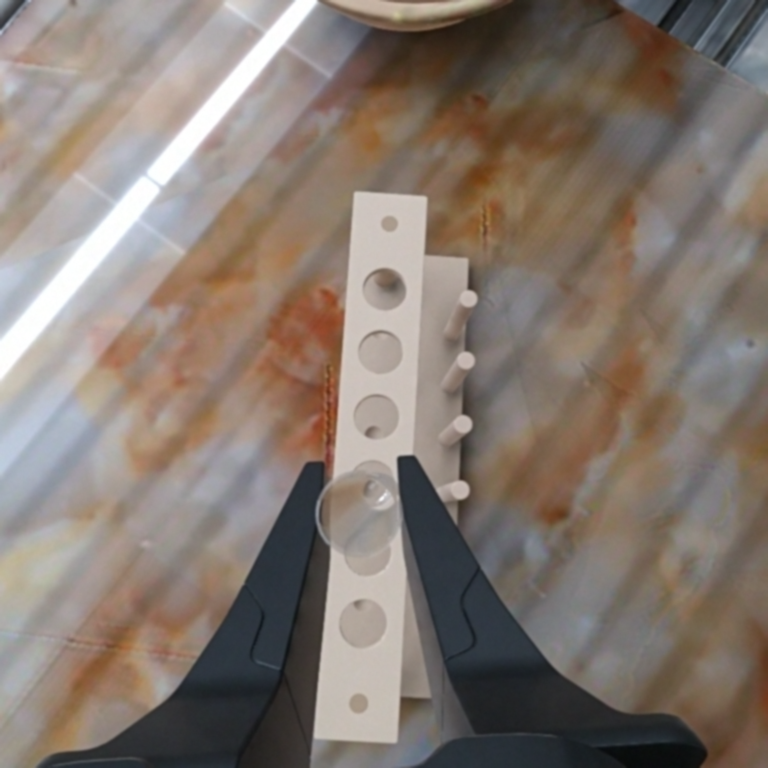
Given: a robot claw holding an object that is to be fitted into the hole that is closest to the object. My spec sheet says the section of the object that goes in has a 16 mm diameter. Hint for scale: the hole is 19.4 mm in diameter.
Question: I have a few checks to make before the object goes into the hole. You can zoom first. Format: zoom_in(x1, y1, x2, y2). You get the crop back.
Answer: zoom_in(320, 440, 430, 550)
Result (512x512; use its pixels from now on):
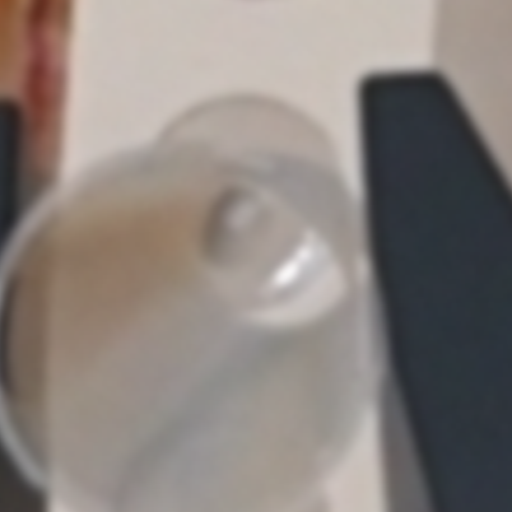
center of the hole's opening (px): (245, 204)
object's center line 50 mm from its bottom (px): (267, 258)
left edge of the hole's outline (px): (137, 203)
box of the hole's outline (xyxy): [138, 97, 352, 312]
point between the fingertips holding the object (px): (166, 155)
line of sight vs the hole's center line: 2°
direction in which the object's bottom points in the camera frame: [0.02, 0.12, 0.99]

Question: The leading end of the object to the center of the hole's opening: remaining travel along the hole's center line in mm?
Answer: Hard to tell when looking along the axis: about 0 to 10 mm. A look from the side would settle it.
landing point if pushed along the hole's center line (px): (281, 244)
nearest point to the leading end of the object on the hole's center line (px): (245, 202)
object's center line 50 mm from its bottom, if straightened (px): (300, 226)

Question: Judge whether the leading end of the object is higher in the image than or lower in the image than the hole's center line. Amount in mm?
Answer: lower, 3.7 mm

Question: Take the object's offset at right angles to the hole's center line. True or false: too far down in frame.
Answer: True

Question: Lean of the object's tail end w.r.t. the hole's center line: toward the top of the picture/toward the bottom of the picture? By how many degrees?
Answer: down, 3°

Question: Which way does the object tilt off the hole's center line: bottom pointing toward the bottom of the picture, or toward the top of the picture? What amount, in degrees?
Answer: up, 3°

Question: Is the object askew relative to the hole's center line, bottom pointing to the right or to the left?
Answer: right
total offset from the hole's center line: 5.0 mm
